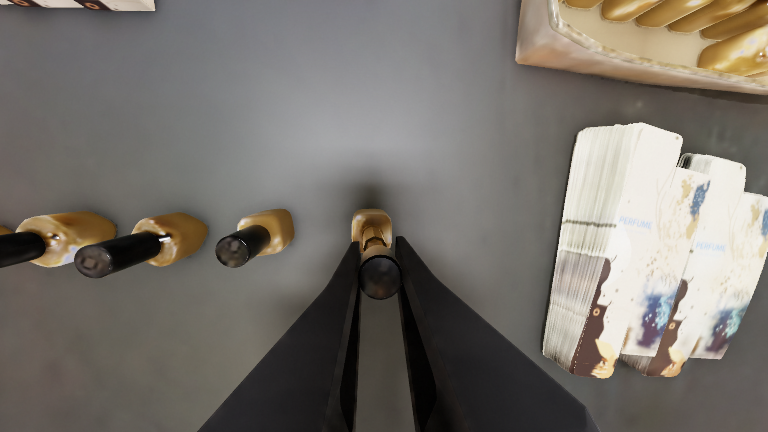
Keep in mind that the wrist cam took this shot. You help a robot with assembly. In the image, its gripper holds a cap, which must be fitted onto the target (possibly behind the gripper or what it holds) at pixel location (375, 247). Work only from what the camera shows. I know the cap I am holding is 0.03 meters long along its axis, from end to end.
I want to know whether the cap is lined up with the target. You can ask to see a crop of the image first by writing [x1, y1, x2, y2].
[310, 210, 420, 320]
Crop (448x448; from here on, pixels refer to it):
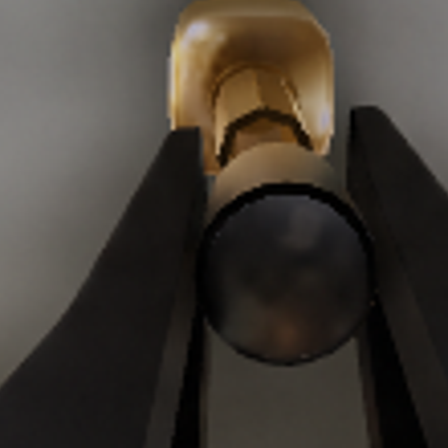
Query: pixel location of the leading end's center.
(278, 211)
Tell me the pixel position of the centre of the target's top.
(264, 153)
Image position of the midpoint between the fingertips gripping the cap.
(274, 159)
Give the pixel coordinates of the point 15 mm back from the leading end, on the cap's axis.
(281, 239)
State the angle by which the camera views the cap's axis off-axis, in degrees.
10.6
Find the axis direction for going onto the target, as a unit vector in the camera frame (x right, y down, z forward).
[-0.09, -0.15, 0.98]
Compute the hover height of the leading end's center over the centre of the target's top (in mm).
11.2
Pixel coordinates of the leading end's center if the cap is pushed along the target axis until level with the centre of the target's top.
(271, 181)
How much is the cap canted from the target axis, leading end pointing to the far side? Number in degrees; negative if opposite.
8.5
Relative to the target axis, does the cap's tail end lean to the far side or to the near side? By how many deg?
8.5 degrees to the near side
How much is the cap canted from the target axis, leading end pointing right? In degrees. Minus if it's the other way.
0.9
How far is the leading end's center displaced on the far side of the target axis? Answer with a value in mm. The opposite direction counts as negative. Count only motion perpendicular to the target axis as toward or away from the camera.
3.7
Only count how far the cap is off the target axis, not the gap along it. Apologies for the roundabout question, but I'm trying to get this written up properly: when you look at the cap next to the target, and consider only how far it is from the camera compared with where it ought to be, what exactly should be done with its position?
Move it closer to the camera
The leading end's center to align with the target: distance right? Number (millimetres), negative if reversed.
-0.1
